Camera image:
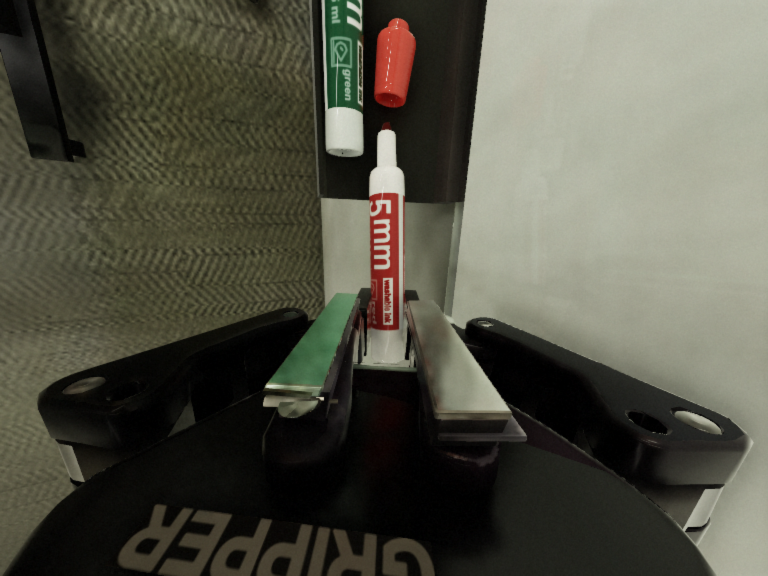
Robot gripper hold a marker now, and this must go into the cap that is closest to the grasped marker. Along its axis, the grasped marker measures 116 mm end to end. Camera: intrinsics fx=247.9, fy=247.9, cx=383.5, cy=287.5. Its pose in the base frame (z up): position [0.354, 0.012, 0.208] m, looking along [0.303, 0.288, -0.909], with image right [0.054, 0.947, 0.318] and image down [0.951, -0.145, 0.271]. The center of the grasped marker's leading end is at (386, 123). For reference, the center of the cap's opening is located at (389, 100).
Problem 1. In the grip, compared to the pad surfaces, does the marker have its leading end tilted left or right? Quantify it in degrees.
3° left
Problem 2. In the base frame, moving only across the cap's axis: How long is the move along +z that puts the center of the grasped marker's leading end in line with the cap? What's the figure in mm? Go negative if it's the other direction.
-4.6
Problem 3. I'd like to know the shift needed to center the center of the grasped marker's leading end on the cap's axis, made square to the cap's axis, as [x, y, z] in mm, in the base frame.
[0.3, 1.6, -4.6]
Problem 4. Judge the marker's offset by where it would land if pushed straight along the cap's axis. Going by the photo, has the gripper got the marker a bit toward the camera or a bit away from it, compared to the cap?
A bit toward the camera, 4.9 mm.
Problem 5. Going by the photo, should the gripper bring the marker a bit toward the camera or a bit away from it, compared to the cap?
A bit away from the camera, 4.9 mm.
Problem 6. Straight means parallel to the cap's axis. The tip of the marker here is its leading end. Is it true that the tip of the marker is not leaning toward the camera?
Yes
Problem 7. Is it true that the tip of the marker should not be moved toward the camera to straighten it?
No
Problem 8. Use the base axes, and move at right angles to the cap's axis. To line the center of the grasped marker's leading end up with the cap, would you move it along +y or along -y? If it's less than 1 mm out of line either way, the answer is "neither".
+y
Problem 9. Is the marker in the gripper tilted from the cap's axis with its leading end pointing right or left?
left
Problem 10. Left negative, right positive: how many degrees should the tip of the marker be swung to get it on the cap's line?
8°
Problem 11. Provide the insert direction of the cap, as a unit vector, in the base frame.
[-0.98, 0.20, 0.01]
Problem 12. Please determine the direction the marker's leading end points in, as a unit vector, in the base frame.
[-0.98, 0.11, -0.19]
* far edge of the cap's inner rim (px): (388, 106)
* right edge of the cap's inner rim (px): (403, 102)
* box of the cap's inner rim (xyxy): [376, 93, 403, 107]
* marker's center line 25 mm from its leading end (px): (386, 176)
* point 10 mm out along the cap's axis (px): (386, 123)
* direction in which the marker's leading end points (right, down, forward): [-0.01, -1.00, -0.09]
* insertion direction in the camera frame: [0.13, -0.96, -0.25]
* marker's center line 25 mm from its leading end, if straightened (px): (379, 178)
